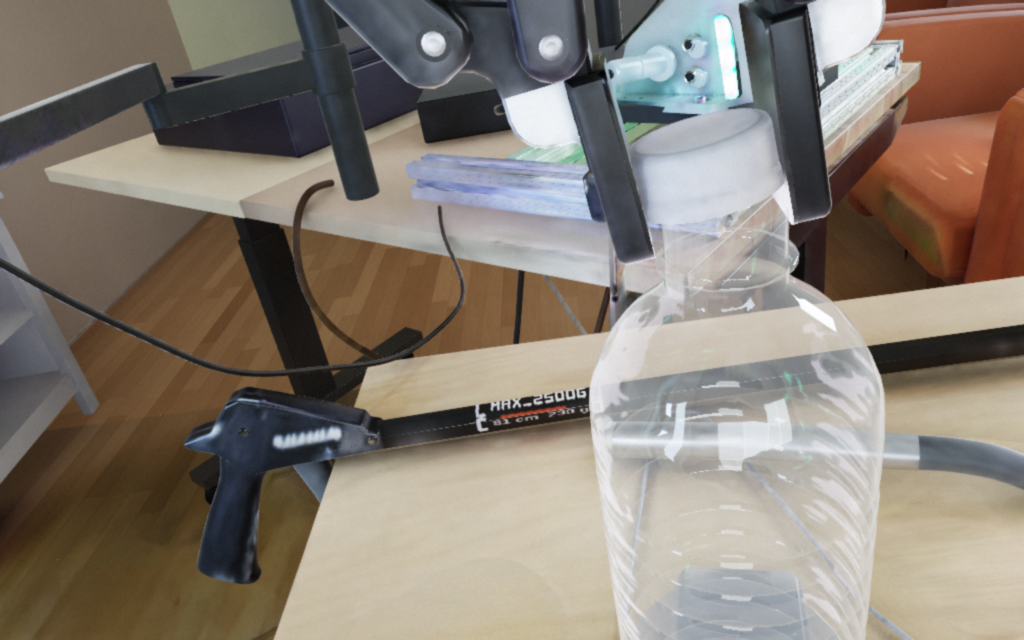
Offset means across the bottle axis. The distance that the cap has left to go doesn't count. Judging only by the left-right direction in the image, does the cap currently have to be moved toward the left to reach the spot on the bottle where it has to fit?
No
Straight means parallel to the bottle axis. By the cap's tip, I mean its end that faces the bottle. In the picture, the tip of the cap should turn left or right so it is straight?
left
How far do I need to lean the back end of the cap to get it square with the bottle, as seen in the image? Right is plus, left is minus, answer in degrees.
9°
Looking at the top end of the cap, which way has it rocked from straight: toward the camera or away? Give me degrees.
Away from the camera, 2°
